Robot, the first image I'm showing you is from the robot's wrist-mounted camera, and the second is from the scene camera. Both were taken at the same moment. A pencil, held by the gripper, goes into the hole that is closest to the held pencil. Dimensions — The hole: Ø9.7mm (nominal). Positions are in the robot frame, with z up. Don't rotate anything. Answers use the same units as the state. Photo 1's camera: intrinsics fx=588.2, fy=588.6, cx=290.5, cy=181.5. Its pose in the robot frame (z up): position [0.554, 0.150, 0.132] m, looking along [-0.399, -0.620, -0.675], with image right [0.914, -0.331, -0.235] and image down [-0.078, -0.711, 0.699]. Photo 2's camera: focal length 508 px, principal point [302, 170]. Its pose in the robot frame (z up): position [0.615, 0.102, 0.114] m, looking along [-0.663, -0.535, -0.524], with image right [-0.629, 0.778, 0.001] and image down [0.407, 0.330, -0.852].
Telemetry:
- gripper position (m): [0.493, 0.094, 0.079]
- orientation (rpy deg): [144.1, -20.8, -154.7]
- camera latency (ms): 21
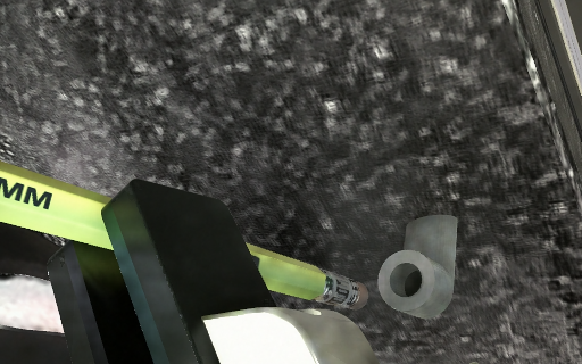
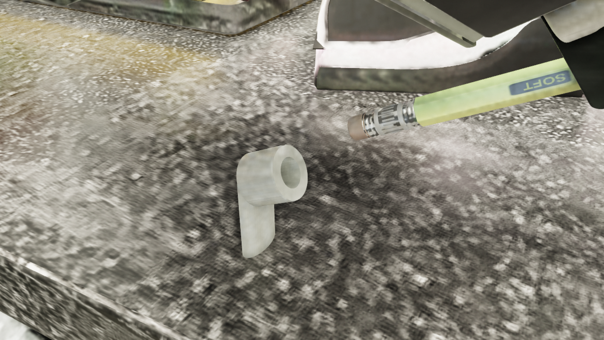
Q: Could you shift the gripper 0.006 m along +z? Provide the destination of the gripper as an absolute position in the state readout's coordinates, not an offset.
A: [0.493, 0.094, 0.085]
